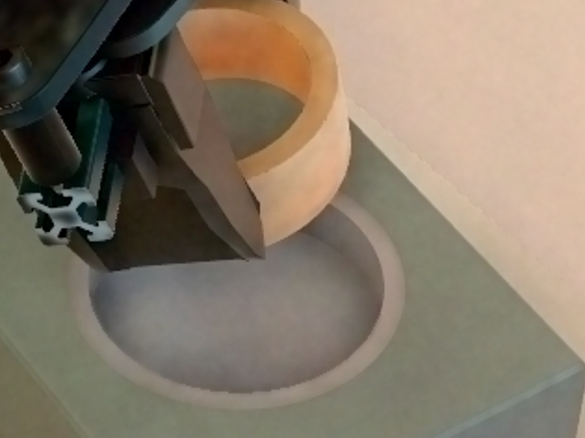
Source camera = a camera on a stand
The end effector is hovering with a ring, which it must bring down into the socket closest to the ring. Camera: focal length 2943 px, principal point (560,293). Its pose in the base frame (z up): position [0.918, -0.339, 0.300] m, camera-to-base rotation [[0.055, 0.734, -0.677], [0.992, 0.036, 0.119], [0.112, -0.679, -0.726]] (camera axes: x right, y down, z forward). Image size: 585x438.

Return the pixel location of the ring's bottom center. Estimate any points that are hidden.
(218,155)
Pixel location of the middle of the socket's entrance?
(237,281)
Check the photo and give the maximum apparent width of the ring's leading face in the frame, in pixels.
268 px
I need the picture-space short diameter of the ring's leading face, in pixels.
196 px
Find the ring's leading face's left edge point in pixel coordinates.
(86,164)
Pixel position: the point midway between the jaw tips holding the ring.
(217,142)
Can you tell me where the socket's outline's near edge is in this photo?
(232,392)
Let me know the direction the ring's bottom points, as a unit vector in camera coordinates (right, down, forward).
[0.06, 0.62, 0.78]
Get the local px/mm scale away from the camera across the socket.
4.8
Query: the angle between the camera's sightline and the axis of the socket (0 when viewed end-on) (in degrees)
43.0 deg
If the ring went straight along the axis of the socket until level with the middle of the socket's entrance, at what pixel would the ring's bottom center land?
(216,208)
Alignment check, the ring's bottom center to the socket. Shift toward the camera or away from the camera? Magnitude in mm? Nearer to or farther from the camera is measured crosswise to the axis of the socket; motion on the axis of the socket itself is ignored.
Toward, 15 mm
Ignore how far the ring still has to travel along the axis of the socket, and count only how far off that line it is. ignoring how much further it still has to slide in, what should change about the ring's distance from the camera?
make it closer
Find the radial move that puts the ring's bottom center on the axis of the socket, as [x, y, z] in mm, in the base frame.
[15.3, 3.5, 0.0]
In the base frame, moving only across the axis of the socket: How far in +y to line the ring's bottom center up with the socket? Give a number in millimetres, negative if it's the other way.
+3
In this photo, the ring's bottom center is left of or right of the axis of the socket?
Left
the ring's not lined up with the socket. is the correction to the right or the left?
to the right
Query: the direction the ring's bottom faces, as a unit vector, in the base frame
[-0.07, 0.18, -0.98]
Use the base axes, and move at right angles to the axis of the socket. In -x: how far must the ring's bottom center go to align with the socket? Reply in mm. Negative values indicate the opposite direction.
-15
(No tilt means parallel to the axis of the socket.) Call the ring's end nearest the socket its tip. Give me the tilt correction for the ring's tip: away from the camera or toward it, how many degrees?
Toward the camera, 4.2°
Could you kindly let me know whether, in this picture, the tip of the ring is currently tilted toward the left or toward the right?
The tip is tilted toward the right.
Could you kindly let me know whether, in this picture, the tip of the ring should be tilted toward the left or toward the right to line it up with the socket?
The tip should be tilted toward the left.
